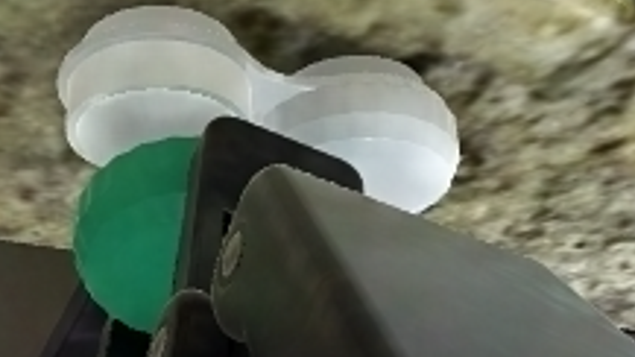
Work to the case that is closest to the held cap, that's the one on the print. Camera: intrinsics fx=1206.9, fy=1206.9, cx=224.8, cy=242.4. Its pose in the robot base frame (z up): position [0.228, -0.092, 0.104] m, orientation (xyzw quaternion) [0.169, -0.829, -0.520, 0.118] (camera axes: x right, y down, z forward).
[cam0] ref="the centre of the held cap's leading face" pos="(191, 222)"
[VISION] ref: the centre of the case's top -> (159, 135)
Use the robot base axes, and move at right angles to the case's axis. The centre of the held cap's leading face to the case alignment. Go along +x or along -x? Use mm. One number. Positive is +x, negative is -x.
3
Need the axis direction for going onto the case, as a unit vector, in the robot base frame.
[0.00, 0.00, -1.00]
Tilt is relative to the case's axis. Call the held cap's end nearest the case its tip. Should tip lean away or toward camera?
toward
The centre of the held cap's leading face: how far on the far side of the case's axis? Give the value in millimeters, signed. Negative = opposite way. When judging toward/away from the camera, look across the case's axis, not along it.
-3
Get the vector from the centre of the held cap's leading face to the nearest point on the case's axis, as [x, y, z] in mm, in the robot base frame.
[3.0, 4.6, 0.0]
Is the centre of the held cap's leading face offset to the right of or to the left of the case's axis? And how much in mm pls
right, 5 mm
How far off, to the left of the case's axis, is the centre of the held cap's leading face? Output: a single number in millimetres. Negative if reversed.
-5
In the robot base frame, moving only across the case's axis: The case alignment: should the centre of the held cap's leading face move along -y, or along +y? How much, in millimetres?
+y, 5 mm
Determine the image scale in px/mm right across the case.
6.9
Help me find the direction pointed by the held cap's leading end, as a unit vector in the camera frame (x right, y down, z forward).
[-0.04, -0.72, 0.70]
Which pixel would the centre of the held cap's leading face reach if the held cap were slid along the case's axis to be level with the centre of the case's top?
(190, 123)
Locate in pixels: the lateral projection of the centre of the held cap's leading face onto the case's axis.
(158, 232)
